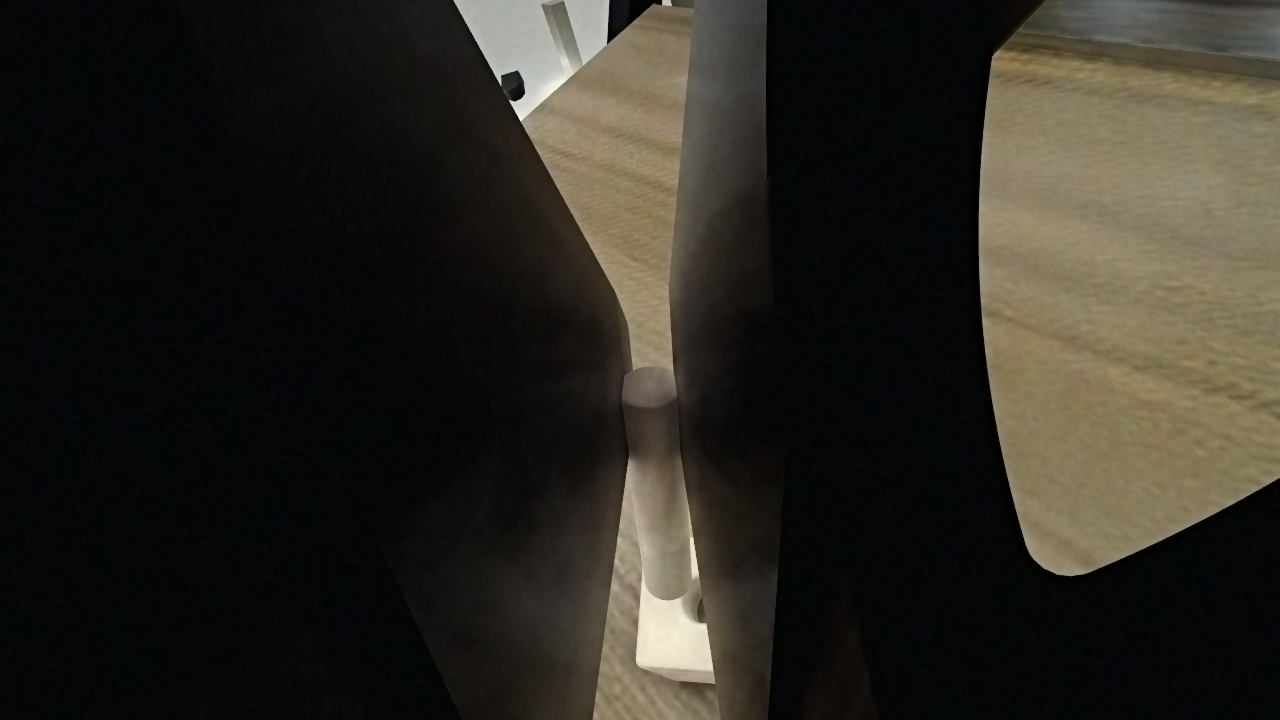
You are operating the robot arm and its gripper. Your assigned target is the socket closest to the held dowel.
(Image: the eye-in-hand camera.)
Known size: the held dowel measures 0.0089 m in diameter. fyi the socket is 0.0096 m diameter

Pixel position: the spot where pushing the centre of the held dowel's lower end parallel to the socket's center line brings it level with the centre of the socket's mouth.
(704,608)
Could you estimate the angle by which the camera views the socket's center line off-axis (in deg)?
18
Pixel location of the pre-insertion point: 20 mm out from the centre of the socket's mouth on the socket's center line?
(676,577)
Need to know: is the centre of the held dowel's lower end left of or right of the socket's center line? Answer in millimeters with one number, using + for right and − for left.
0.4
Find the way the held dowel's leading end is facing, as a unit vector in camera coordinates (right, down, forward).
[0.08, 0.78, 0.61]
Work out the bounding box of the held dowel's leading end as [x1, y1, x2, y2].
[644, 558, 692, 601]
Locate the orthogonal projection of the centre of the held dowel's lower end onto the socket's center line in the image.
(666,568)
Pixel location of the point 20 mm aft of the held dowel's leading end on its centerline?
(661,512)
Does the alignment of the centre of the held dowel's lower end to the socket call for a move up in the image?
yes
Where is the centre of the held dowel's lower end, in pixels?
(668,579)
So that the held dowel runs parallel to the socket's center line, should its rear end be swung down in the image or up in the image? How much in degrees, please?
18° down
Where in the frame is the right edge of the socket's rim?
(724,597)
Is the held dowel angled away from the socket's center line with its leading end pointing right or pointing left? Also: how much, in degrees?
14° left
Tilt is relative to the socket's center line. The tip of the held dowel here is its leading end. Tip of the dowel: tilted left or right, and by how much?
Left by 14°
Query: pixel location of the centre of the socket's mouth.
(701,599)
